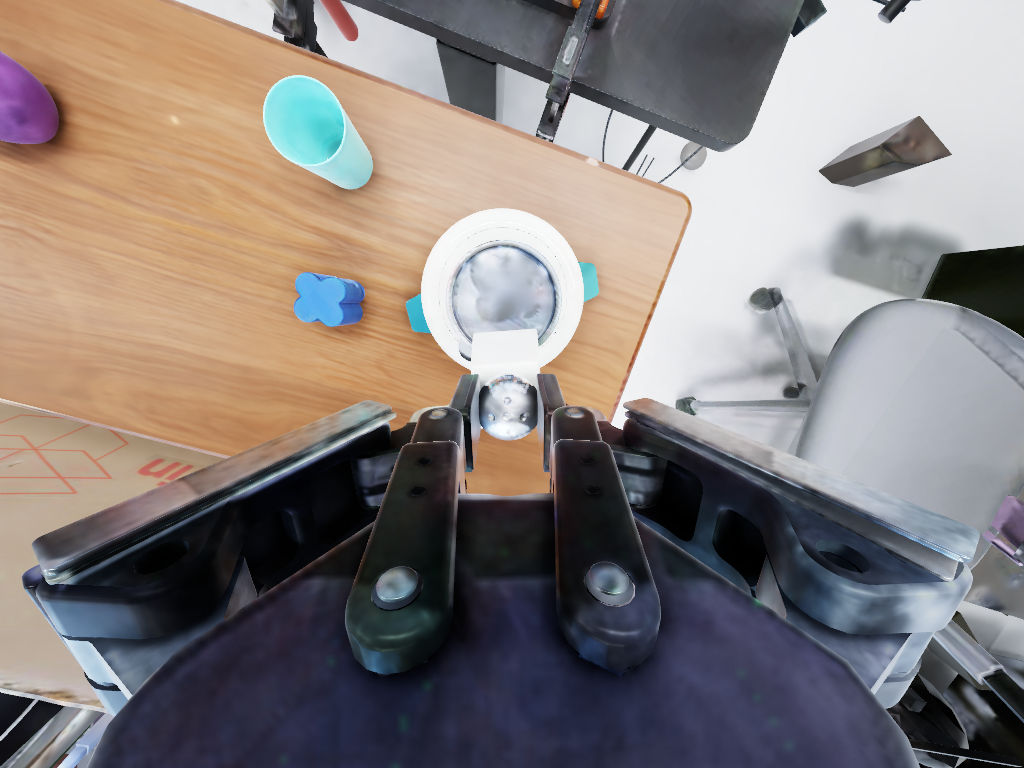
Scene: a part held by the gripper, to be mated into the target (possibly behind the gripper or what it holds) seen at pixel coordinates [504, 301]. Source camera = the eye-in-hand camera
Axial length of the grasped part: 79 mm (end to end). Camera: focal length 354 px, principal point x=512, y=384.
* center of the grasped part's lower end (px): x=507, y=360
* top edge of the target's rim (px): x=503, y=246
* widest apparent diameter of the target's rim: 107 px
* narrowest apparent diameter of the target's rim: 103 px
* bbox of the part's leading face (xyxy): [472, 328, 539, 391]
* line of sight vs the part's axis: 16°
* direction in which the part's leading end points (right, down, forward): [-0.02, -0.33, 0.94]
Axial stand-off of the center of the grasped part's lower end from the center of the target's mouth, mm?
Can't tell exactly when looking along the axis: about 0 to 9 mm. A look from the side would help.
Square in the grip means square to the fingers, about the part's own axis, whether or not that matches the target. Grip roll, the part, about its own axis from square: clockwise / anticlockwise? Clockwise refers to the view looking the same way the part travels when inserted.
anticlockwise
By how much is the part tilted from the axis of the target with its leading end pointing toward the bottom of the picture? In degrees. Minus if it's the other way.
-7
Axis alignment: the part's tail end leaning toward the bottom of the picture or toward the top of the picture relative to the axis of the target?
down
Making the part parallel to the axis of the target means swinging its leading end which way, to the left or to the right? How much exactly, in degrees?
1° left
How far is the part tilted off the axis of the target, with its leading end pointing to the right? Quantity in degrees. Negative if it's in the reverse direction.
1
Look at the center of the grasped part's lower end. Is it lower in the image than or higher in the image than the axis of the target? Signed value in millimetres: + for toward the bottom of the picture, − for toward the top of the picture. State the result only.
33
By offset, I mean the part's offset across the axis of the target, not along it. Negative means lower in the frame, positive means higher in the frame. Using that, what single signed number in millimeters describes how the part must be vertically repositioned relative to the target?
+33 mm
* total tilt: 7°
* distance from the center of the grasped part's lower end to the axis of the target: 33 mm
